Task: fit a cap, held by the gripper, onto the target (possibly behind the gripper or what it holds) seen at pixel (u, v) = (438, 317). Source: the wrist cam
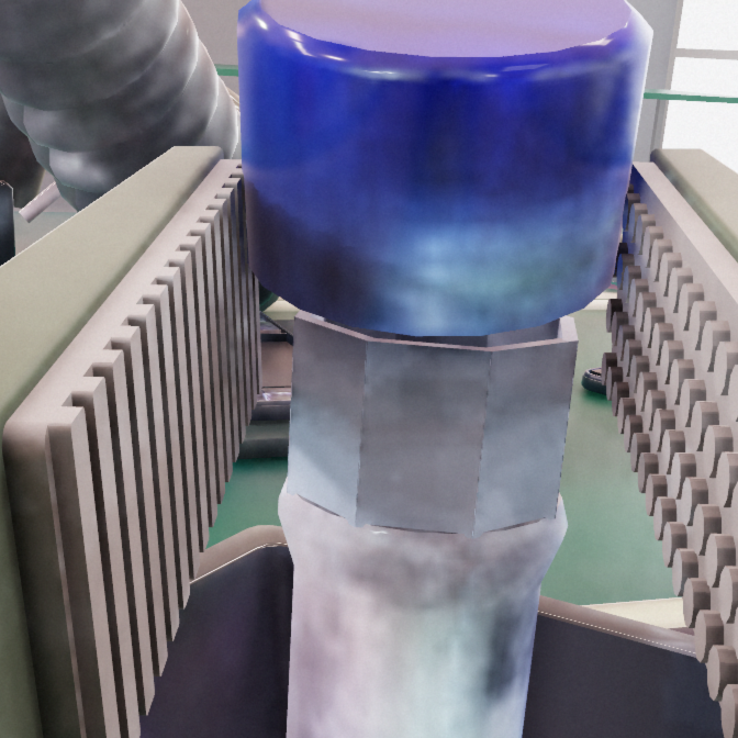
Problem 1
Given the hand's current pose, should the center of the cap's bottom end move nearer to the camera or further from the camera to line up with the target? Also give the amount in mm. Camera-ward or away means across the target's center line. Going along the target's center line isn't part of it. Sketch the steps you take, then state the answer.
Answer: Bottom at (429, 248), target at (438, 317)
Gap along the axis ≈ 7.2 mm
Pushed straight on, it lands at (423, 326)
Its miss has a component of 10.1 px nearer to the camera
Scale that way ≈ 2.05 px/mm
Offset = 10.1 / 2.05 = 4.9 mm
So: further, 4.9 mm

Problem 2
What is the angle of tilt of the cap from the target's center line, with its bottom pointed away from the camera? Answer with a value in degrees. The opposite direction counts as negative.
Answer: 16

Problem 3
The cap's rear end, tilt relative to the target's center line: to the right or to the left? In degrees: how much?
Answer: left, 1°
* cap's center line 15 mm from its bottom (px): (439, 83)
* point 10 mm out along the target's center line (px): (447, 212)
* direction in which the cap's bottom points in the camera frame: [-0.02, 0.78, 0.62]
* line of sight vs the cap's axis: 66°
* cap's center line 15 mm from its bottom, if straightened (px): (443, 75)
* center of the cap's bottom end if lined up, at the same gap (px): (445, 242)
